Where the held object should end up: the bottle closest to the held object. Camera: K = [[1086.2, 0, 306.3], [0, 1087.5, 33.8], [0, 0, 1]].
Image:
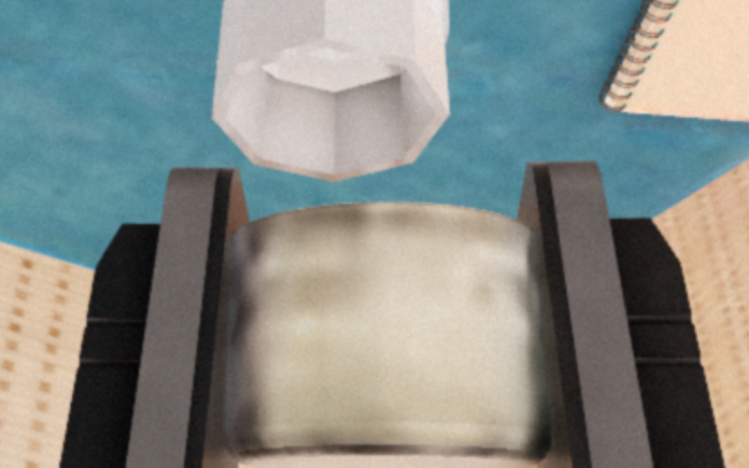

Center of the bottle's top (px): [330, 115]
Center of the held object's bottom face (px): [381, 245]
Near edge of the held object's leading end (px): [385, 200]
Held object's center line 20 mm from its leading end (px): [386, 450]
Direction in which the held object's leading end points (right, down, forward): [0.01, -0.90, 0.43]
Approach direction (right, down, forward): [0.02, -0.75, 0.66]
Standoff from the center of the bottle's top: 14.7 mm
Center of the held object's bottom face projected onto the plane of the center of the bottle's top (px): [378, 130]
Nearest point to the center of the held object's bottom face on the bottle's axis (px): [329, 231]
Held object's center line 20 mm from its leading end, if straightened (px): [387, 436]
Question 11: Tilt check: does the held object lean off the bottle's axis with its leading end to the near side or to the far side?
Near side
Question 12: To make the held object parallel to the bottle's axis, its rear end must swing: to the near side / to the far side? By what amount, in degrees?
Near side, 16°
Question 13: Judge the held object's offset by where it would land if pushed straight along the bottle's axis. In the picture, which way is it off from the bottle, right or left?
right
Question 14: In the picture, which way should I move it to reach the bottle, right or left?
left
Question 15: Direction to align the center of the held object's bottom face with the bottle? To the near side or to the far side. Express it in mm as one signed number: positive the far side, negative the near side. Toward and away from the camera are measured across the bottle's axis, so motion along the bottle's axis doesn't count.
-2.9
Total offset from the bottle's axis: 6.1 mm
